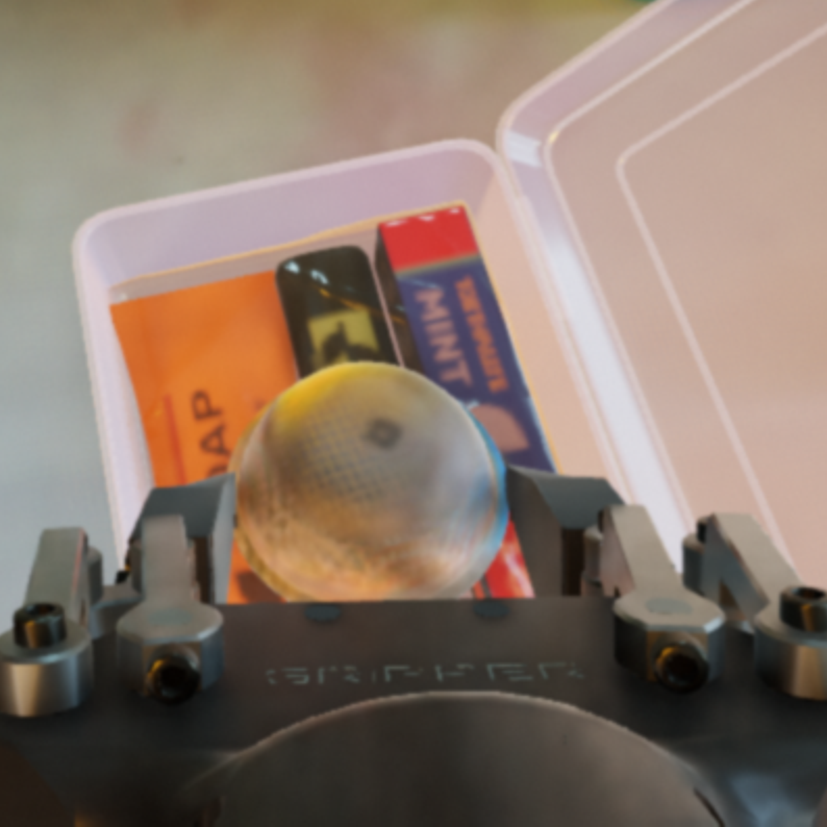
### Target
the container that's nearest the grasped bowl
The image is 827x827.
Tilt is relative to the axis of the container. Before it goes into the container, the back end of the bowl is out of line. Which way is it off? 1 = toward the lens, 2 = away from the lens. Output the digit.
2

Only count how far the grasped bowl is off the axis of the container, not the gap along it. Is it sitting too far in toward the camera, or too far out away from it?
Too far in toward the camera

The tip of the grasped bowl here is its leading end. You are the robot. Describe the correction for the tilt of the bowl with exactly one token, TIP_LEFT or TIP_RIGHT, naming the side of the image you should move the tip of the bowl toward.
TIP_LEFT

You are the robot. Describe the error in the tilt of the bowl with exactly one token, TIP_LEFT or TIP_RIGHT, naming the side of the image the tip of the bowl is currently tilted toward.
TIP_RIGHT

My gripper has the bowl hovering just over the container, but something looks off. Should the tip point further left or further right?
Further left.
